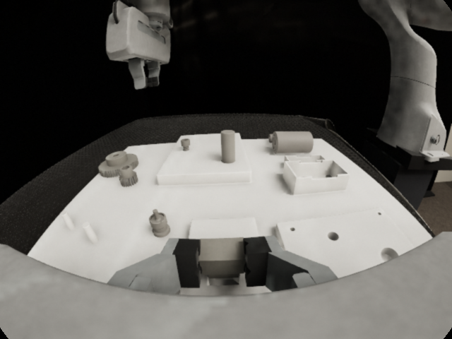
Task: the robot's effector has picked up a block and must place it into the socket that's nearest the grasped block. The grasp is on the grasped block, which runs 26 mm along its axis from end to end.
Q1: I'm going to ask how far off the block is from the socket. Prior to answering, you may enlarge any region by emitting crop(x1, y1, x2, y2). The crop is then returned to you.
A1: crop(170, 230, 270, 330)
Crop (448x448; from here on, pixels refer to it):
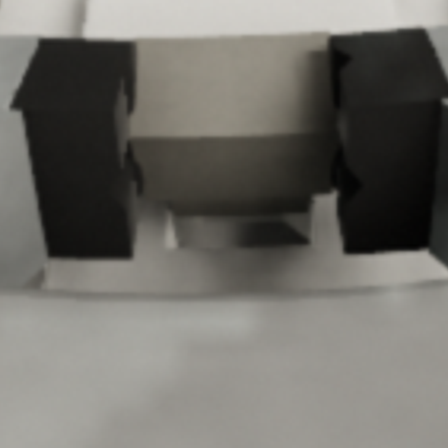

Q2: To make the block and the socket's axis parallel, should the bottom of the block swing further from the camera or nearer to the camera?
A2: nearer

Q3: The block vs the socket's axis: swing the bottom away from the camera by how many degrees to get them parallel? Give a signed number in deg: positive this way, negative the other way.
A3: -8

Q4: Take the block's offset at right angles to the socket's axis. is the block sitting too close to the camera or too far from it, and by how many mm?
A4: too far from the camera, 2 mm

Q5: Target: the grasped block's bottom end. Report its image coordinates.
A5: (239, 187)

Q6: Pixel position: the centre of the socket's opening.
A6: (240, 214)

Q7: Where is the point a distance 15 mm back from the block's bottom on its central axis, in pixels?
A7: (236, 133)

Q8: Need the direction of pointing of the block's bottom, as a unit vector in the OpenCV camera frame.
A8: [0.02, 0.82, 0.57]

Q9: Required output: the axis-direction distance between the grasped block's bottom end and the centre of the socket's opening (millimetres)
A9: 4 mm

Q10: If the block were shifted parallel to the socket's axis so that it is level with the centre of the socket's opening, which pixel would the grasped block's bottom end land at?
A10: (241, 204)

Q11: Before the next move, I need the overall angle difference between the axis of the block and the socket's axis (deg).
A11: 8°
